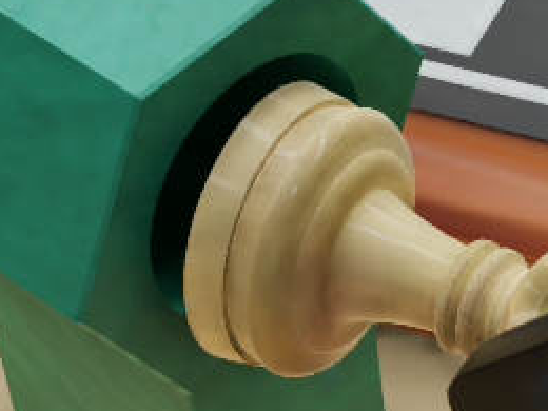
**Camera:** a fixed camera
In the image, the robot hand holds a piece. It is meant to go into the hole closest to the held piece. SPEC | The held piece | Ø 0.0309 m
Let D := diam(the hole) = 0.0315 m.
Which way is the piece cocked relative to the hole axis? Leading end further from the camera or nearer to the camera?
Nearer

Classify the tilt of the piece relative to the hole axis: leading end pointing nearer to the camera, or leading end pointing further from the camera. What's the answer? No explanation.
Nearer

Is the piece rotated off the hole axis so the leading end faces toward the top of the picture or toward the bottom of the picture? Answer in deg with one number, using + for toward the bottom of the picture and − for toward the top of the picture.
11
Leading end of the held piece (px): [265, 220]
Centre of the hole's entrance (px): [256, 186]
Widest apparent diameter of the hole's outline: 295 px
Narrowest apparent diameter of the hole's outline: 168 px
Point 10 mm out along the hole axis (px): [322, 228]
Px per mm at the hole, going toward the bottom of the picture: 9.4
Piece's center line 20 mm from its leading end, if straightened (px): [399, 304]
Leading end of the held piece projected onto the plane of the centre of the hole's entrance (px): [244, 206]
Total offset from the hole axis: 0.25 cm
